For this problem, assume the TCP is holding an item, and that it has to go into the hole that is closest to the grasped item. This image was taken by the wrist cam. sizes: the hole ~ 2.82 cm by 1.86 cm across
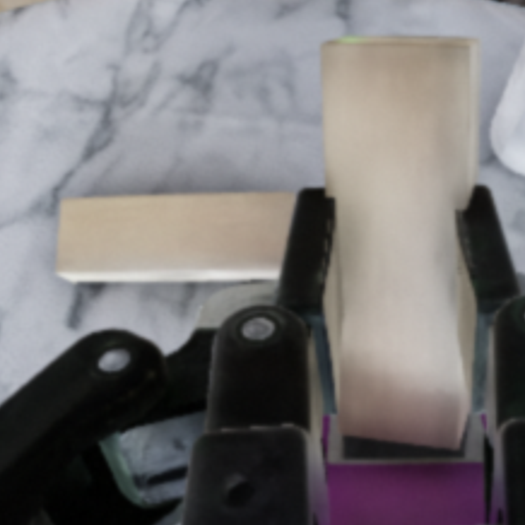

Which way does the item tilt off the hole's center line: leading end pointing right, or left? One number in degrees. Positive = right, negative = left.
1

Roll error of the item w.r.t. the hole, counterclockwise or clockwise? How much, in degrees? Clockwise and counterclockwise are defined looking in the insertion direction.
Clockwise, 16°

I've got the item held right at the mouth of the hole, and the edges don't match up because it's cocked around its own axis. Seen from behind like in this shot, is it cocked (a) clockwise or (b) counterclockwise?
a

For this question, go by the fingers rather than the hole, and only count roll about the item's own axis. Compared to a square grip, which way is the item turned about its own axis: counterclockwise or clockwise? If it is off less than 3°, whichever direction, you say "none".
Clockwise

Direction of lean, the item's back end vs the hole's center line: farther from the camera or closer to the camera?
Closer

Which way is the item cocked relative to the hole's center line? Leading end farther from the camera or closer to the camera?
Farther

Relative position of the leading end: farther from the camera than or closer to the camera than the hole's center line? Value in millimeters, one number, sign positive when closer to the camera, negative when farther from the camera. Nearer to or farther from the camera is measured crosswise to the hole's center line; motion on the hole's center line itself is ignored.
4

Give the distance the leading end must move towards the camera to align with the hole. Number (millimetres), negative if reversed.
-4

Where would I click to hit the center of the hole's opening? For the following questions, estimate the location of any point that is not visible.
[407, 434]

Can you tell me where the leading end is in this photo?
[405, 422]

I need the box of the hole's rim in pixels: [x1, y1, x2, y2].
[339, 412, 480, 459]

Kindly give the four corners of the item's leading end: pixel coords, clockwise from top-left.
[357, 396], [469, 409], [458, 451], [337, 435]

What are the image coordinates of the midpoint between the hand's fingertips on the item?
[394, 231]

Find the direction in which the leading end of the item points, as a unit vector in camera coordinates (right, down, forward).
[0.00, 0.91, 0.41]

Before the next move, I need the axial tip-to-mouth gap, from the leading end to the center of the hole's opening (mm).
5 mm

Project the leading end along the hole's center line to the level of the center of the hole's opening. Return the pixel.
[404, 444]
